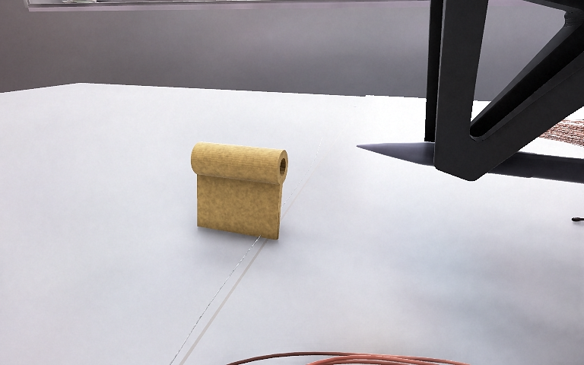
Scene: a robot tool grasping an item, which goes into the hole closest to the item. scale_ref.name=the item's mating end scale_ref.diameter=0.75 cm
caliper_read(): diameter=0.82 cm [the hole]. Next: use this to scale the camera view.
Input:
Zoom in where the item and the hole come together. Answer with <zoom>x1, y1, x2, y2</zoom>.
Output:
<zoom>260, 30, 460, 230</zoom>
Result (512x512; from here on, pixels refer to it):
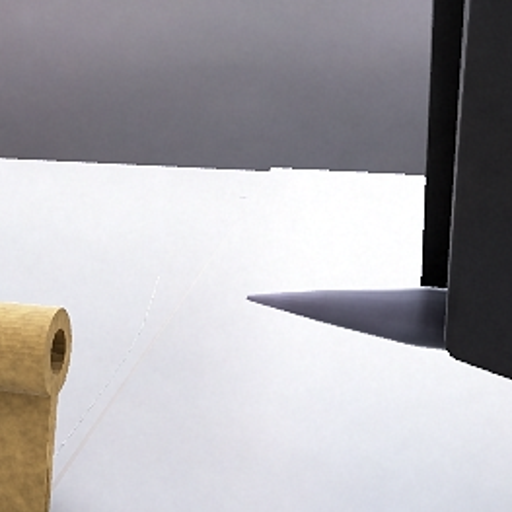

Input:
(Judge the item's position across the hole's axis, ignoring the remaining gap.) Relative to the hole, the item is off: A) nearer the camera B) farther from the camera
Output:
A

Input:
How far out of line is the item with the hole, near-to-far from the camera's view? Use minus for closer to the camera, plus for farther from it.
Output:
-4 mm

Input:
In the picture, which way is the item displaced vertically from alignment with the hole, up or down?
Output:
Up

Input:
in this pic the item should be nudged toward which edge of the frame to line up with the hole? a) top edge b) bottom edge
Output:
b

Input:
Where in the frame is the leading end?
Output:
x=246, y=297

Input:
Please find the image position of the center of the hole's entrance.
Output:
x=58, y=352

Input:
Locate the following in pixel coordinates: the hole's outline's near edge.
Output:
x=50, y=352

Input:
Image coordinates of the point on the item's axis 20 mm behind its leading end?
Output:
x=380, y=312

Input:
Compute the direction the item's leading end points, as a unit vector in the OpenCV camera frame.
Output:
[-0.94, -0.15, 0.30]

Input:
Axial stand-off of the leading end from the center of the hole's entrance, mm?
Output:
31 mm

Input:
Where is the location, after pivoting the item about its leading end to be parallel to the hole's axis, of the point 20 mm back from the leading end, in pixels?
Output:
x=381, y=308

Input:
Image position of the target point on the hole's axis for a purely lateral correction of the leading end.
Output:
x=240, y=372

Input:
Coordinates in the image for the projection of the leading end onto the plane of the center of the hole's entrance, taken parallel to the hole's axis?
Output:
x=57, y=281
